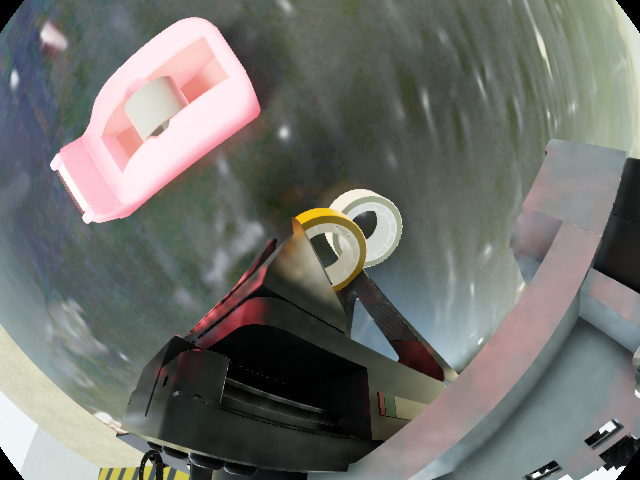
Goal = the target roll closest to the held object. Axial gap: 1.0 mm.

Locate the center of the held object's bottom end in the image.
[320, 247]
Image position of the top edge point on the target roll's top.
[371, 194]
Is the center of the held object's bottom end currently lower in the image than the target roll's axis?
Yes
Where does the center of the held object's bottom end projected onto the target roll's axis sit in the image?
[369, 233]
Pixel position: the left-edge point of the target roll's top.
[331, 236]
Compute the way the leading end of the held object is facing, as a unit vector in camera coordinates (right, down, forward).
[-0.22, -0.37, 0.90]
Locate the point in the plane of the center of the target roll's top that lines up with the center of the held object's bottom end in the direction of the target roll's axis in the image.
[319, 246]
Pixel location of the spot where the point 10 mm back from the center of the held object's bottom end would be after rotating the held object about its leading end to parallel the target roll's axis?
[324, 255]
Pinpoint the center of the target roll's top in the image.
[368, 233]
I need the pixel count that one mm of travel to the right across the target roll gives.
1.7
